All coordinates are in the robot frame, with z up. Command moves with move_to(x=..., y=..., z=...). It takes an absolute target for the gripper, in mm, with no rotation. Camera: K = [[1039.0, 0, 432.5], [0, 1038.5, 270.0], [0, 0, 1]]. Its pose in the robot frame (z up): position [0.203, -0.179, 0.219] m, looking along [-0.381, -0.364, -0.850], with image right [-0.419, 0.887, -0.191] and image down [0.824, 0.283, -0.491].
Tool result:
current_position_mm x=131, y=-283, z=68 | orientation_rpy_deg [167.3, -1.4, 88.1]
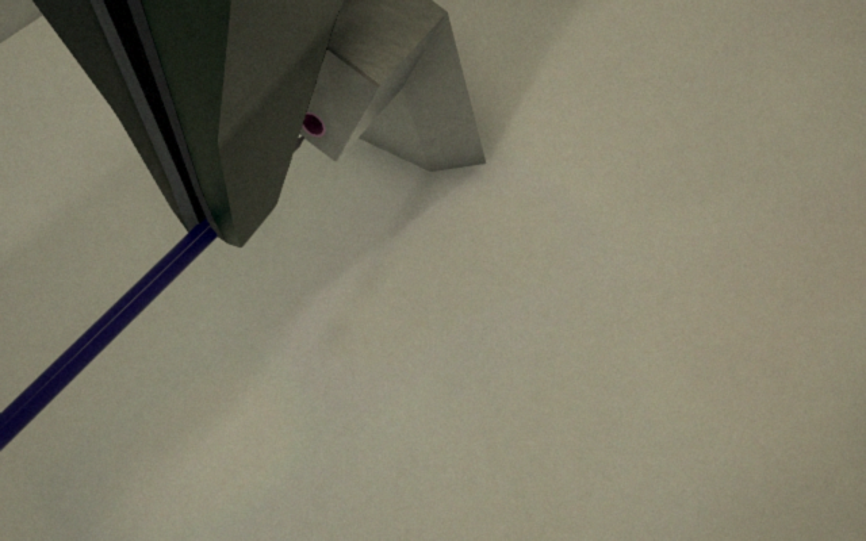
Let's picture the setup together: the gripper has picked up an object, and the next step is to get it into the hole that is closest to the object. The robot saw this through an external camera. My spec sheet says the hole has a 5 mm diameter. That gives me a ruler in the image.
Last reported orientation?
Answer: [167.3, -1.4, 88.1]
